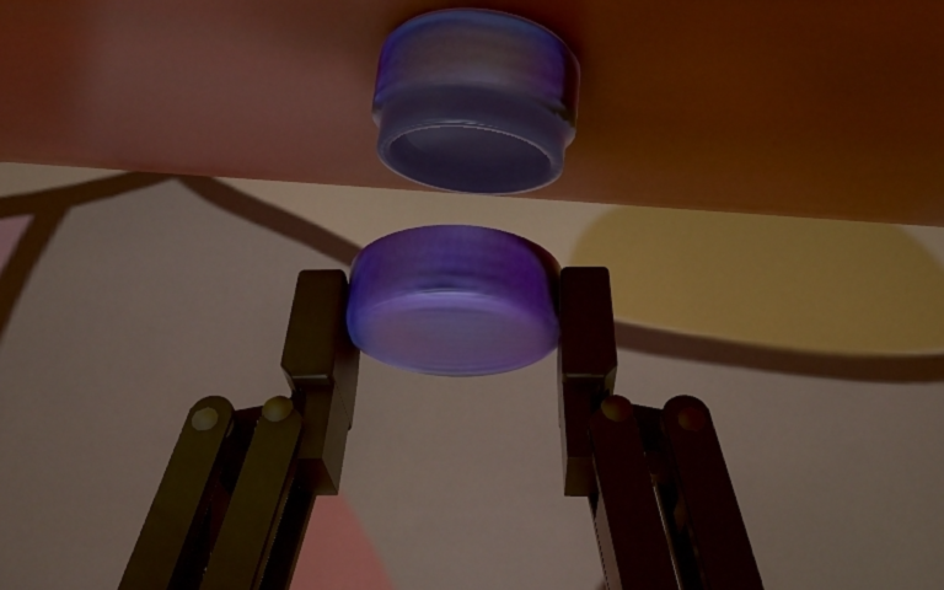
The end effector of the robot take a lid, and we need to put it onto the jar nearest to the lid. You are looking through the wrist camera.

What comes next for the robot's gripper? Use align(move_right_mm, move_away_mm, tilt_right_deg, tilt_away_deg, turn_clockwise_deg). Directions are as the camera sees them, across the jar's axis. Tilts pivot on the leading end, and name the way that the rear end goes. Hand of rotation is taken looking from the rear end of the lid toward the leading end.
align(0.1, -3.7, -4, 14, 0)
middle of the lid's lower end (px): (456, 280)
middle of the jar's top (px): (469, 162)
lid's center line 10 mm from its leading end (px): (454, 335)
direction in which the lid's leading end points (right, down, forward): [0.02, -0.89, 0.46]
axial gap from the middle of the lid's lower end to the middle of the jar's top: 19 mm
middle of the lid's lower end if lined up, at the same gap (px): (457, 274)
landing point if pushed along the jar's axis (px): (468, 170)
